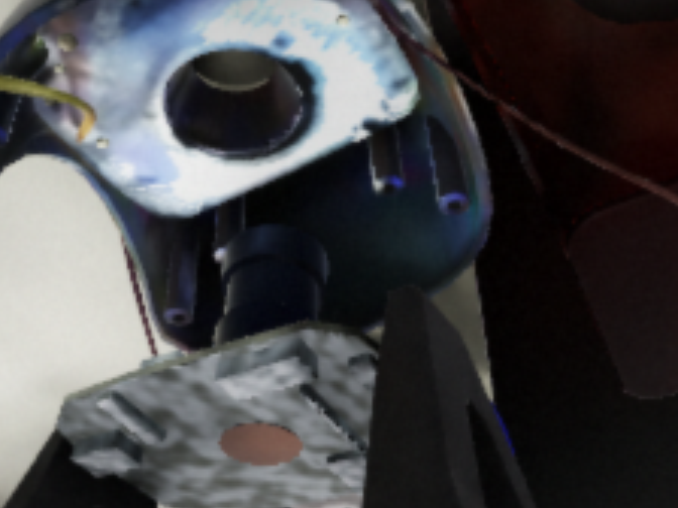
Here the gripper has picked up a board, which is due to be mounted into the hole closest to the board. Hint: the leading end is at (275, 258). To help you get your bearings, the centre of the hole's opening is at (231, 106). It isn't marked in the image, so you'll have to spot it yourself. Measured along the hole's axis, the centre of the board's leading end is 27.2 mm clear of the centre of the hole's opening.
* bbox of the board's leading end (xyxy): [224, 222, 327, 291]
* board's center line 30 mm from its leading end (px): (262, 423)
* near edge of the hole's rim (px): (232, 49)
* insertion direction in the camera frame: [0.04, -0.77, 0.63]
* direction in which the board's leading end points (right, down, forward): [0.09, -0.75, 0.65]
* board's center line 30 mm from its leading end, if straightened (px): (274, 427)
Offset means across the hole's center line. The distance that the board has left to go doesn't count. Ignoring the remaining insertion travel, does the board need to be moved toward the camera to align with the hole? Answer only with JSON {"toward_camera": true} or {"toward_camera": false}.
{"toward_camera": true}
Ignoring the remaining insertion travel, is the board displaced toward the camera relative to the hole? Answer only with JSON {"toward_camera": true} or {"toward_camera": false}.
{"toward_camera": false}
